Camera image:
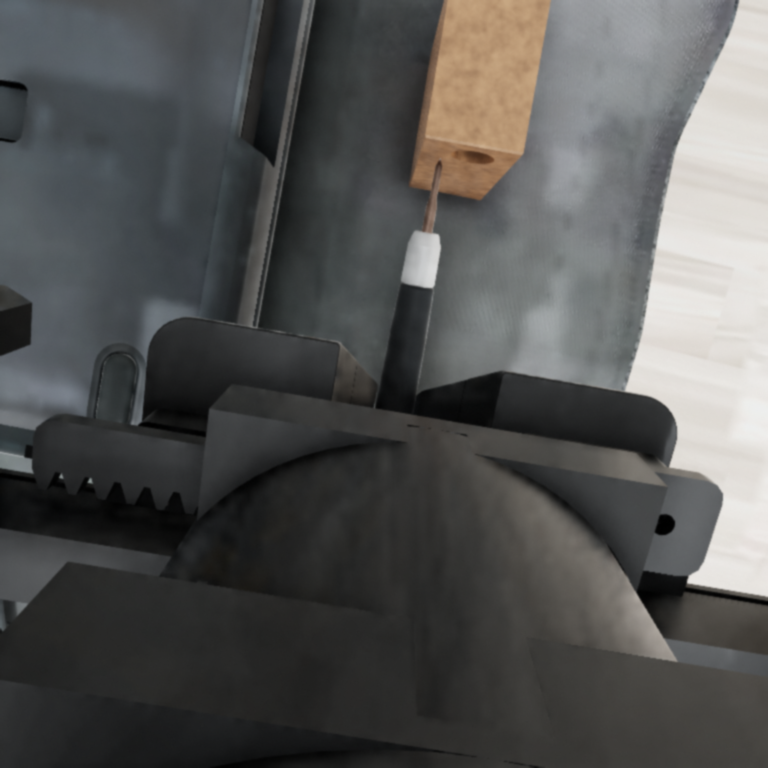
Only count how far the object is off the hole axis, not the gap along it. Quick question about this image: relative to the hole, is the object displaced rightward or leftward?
It's displaced leftward.

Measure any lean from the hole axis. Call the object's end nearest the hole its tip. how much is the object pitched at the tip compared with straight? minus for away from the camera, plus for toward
+10°

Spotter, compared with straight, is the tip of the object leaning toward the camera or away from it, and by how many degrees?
Toward the camera, 10°

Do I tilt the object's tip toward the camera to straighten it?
No.

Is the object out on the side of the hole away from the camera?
Yes

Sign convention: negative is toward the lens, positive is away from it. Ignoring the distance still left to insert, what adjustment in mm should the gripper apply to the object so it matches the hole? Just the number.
-4

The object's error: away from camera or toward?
Away from the camera.
